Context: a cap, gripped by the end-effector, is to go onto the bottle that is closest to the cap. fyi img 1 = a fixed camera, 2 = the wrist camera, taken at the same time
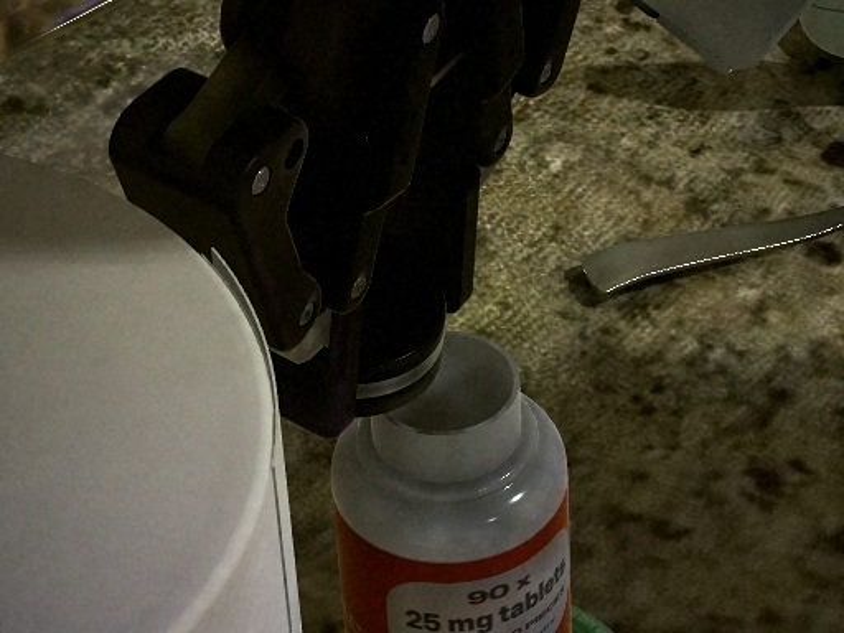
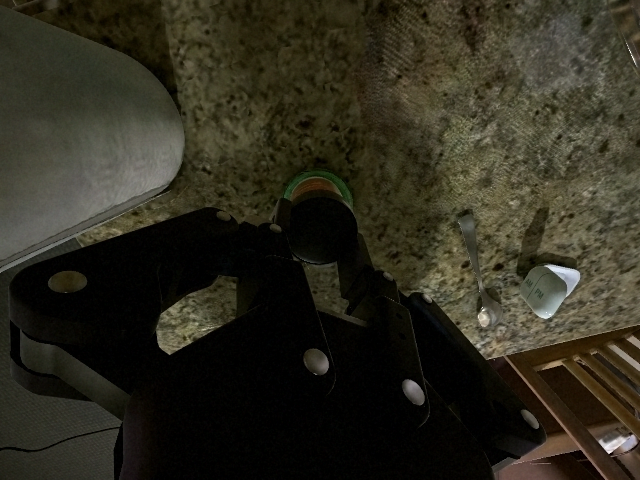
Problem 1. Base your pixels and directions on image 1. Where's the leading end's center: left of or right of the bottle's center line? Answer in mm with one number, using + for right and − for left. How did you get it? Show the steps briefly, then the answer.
Leading end at (345, 350), bottle at (443, 381)
Gap along the axis ≈ 11.1 mm
Pushed straight on, it lands at (348, 389)
Its miss has a component of 95.4 px left
Scale that way ≈ 4.81 px/mm
Offset = 95.4 / 4.81 = 19.8 mm
Final answer: -19.8
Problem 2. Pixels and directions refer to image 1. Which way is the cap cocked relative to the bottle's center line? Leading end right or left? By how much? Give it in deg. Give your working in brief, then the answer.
Leading end at (345, 350)
10 mm back along its center line: (347, 315)
If it were straight, that would be at (341, 314)
The difference has a component of 5.5 px right
At about 4.92 px/mm, that's 5.5 / 4.92 = 1.1 mm
Its tail end leans asin(1.1 / 10) = 6° that way, so its leading end points left
Final answer: 6° left
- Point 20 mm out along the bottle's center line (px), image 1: (439, 311)
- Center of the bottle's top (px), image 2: (323, 245)
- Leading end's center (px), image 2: (319, 222)
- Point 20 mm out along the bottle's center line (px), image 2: (325, 260)
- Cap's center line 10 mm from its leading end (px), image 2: (319, 230)
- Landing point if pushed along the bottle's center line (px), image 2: (318, 216)
